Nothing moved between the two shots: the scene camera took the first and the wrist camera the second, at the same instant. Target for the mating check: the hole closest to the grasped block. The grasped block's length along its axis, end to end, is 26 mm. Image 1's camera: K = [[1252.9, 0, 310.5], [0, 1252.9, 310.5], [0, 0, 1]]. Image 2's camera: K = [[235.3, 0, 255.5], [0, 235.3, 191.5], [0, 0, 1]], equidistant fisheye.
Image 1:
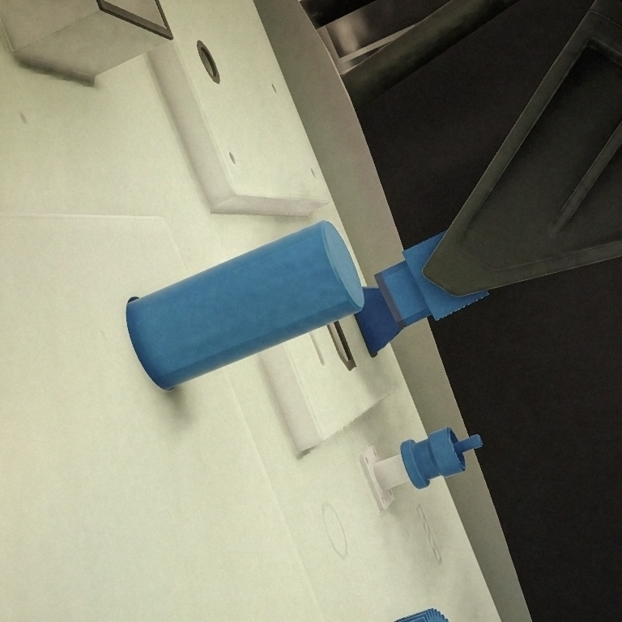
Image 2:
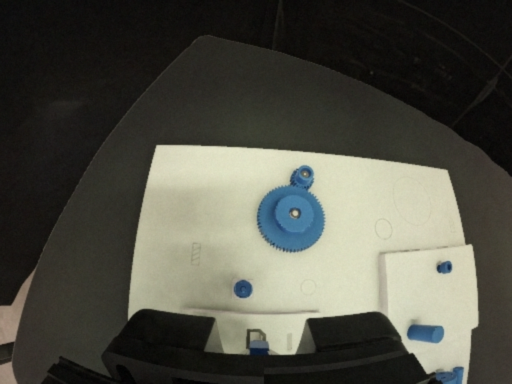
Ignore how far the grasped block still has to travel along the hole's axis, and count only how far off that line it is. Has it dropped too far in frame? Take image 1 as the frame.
No
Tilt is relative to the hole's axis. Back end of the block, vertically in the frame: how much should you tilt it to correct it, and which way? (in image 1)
4.3°, down
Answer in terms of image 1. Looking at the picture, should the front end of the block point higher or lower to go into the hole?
higher
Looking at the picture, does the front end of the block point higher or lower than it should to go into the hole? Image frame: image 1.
lower
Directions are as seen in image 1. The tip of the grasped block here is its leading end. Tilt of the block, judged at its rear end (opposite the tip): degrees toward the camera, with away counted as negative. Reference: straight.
-4.6°
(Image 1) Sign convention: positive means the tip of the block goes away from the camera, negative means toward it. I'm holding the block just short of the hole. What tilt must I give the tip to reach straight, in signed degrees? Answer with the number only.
4.6
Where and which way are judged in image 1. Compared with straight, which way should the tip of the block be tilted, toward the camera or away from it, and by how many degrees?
Away from the camera, 4.6°
